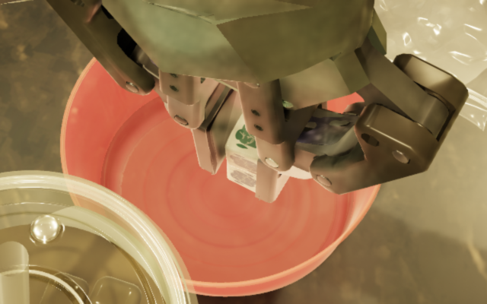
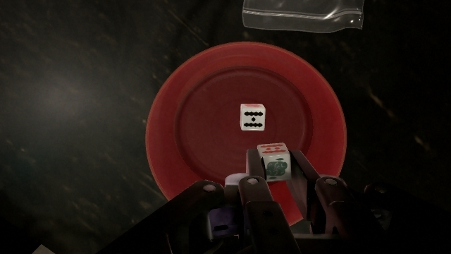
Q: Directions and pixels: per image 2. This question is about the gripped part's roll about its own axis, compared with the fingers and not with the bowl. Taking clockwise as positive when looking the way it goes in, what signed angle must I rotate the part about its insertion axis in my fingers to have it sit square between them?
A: 8°
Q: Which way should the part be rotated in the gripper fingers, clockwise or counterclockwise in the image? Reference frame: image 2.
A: Clockwise
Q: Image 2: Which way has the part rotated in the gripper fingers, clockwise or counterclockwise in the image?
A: Counterclockwise
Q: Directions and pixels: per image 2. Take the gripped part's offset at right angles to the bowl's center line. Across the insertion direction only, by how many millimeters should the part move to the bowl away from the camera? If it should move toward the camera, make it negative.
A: -8.4 mm
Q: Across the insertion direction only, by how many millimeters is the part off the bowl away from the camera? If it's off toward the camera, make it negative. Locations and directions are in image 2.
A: +8.4 mm
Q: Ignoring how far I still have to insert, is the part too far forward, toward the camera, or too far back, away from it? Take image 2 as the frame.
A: It's too far back.
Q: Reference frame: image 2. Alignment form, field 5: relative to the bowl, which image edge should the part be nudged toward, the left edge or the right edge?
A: Left edge
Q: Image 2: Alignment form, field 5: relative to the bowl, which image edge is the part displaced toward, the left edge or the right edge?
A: Right edge
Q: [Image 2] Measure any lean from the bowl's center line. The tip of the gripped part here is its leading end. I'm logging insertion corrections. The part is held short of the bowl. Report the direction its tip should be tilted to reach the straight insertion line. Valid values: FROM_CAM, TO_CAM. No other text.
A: FROM_CAM
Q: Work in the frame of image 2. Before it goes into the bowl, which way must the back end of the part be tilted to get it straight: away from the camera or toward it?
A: The back end must be tilted 5° toward the camera.
